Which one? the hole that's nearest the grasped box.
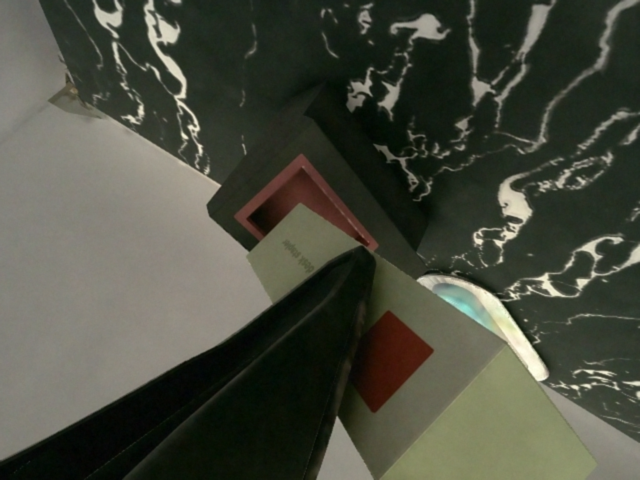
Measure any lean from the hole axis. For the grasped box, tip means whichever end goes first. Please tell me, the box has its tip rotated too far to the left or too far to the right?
Too far to the left.
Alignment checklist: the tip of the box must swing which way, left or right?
right
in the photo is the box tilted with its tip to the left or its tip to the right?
left
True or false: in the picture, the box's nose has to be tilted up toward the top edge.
True
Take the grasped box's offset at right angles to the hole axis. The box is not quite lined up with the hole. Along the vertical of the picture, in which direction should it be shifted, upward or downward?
Upward
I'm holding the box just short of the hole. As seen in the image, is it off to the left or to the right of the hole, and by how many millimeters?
To the left, 8 mm
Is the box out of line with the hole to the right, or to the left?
left
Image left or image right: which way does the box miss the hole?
Image left
